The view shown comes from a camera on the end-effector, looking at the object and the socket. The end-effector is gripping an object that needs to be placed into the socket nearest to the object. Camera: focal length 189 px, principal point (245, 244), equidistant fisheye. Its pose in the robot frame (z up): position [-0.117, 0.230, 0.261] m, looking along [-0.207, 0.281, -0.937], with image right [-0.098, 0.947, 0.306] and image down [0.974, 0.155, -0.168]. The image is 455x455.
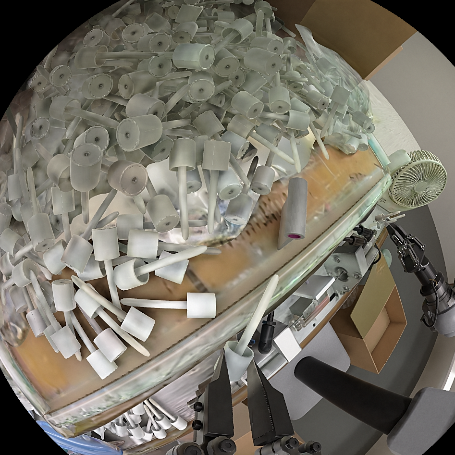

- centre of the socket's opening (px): (294, 236)
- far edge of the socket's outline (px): (293, 238)
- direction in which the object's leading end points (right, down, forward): [0.42, -0.91, 0.08]
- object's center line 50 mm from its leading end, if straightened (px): (263, 354)
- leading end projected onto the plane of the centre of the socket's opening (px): (282, 230)
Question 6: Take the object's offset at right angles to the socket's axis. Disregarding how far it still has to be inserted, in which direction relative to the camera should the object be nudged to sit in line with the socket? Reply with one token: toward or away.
away
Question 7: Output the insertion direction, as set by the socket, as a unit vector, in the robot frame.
[-1.00, 0.07, 0.00]
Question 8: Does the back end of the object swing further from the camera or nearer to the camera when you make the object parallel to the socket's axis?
nearer
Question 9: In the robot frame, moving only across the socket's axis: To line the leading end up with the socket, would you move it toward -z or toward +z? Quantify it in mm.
-z, 5.2 mm
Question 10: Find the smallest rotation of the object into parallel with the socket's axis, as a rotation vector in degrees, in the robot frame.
[-1, -12, 12]
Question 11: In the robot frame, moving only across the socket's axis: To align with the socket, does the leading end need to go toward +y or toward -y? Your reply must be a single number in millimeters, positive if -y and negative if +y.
-12.1
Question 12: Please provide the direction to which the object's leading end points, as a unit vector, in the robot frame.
[-0.94, 0.28, 0.21]
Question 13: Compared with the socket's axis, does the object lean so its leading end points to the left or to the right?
right
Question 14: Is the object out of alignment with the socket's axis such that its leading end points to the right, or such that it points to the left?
right
